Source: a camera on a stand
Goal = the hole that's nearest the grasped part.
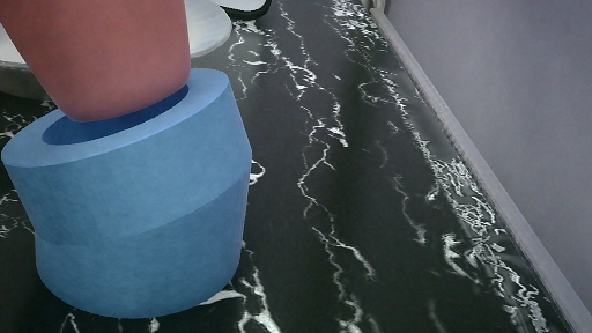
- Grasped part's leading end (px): (130,98)
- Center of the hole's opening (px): (116,111)
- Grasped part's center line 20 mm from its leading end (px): (113,52)
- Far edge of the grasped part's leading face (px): (125,85)
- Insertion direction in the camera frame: [0.26, 0.88, 0.38]
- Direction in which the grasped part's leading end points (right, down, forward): [0.26, 0.88, 0.38]
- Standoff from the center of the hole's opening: 2.4 mm
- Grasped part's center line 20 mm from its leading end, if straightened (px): (113,51)
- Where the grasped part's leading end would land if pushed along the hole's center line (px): (132,103)
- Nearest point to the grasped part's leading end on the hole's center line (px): (114,105)
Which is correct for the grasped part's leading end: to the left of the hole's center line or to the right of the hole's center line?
Right
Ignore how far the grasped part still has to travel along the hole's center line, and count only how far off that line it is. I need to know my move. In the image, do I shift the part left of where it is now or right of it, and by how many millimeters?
Left of it, 7.3 mm
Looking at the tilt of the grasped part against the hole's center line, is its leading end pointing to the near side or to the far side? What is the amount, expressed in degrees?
0°
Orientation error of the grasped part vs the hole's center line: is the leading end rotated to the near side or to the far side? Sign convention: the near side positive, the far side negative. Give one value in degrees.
0
